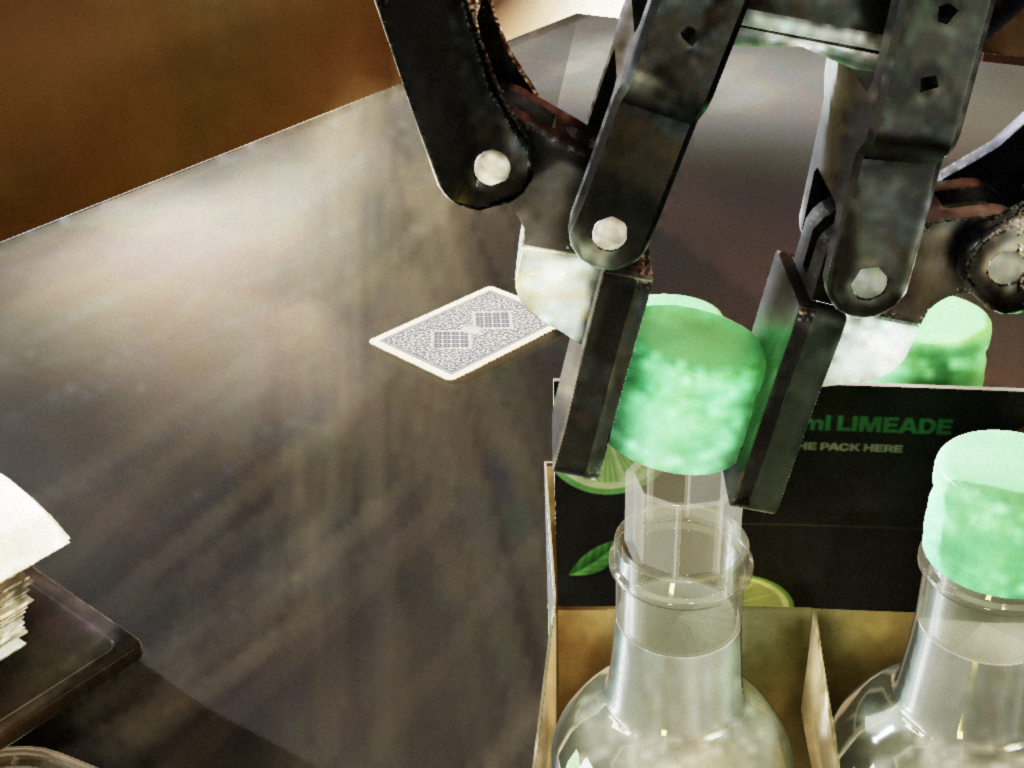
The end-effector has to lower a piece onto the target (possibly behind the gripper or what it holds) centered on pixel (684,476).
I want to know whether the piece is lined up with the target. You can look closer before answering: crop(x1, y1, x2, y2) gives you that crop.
crop(500, 270, 800, 570)
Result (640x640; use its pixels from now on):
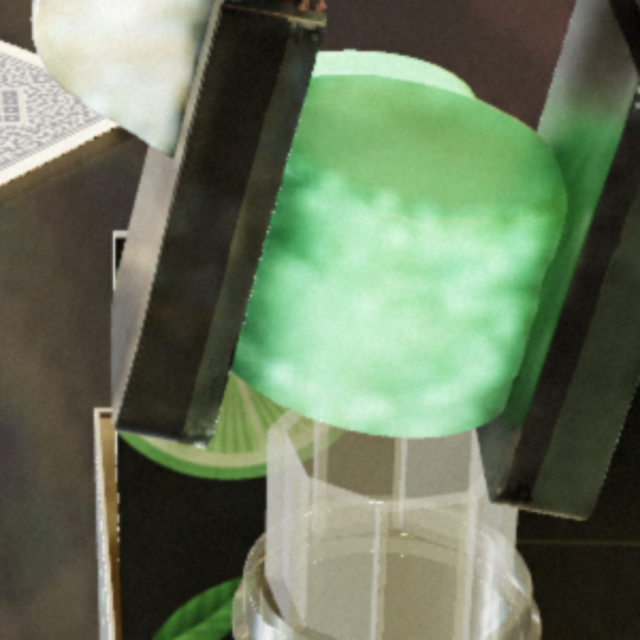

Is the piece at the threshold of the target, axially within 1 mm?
No

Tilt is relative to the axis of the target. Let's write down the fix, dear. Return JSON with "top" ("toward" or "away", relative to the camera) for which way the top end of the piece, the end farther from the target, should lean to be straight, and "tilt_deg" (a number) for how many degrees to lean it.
{"top": "toward", "tilt_deg": 1.8}

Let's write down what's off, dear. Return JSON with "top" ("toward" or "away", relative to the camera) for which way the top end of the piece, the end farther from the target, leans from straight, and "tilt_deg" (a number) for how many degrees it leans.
{"top": "away", "tilt_deg": 1.8}

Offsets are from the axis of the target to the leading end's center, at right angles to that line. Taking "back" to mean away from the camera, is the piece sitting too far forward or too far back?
too far forward

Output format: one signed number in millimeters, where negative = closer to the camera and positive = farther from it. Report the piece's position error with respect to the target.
-2
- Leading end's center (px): (357, 348)
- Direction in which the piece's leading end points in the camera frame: [-0.17, 0.86, 0.48]
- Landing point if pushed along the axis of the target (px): (353, 452)
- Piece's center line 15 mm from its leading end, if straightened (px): (363, 180)
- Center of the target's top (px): (393, 440)
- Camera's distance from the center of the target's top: 21.2 cm
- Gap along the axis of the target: 10 mm

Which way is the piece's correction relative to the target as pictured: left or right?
Right

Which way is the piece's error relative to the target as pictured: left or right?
Left

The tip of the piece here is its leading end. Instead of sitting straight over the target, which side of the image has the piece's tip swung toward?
Left

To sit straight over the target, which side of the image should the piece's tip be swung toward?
Right
